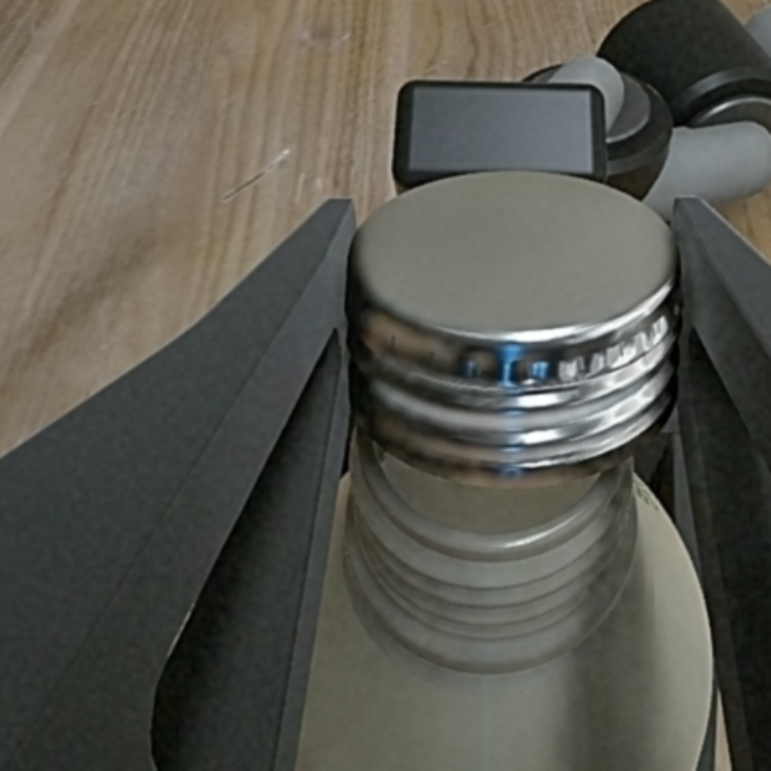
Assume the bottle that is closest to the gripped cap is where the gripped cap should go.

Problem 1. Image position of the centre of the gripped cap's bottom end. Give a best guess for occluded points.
(513, 367)
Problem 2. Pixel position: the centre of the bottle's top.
(493, 413)
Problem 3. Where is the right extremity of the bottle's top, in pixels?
(631, 416)
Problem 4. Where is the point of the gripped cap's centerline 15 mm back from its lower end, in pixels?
(514, 253)
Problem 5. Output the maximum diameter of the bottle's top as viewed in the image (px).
277 px
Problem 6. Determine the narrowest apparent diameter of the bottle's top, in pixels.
245 px
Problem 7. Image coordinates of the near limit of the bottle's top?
(488, 551)
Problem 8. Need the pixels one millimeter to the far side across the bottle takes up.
7.3
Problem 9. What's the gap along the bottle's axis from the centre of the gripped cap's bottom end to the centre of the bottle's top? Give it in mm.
7.4 mm
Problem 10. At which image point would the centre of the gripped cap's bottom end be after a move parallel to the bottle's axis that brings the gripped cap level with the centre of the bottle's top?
(512, 405)
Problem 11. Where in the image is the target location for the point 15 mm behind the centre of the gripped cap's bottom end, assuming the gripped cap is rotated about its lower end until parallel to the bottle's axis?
(516, 279)
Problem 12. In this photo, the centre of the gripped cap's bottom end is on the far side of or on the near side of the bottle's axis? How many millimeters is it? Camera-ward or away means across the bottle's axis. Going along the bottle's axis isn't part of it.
Far side, 1.0 mm
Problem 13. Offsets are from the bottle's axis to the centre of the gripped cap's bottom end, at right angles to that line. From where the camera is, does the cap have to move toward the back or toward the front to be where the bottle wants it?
front
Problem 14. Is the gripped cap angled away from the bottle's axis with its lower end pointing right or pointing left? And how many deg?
Right, 1 deg
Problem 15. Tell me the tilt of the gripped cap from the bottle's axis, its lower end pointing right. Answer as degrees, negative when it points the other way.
1
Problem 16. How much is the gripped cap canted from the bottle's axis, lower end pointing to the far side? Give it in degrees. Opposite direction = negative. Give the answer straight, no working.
-17
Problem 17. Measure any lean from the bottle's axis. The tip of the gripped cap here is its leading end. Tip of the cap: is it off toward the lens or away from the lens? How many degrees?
Toward the lens, 17°
